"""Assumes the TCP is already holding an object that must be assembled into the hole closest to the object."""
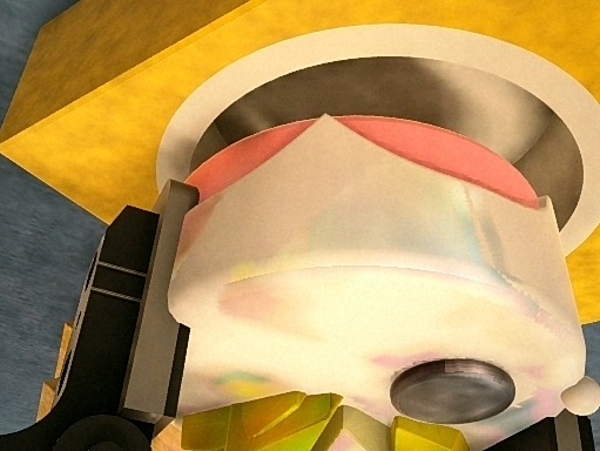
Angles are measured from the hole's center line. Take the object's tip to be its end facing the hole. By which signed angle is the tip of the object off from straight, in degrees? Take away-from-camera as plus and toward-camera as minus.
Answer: +3°
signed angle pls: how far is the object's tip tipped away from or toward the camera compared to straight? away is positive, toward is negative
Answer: +3°
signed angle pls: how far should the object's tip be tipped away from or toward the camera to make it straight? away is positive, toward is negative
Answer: -3°
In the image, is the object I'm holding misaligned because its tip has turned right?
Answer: No
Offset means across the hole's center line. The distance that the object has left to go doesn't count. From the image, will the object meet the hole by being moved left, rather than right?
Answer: No
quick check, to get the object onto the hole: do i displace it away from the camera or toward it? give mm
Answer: toward the camera, 1.6 mm
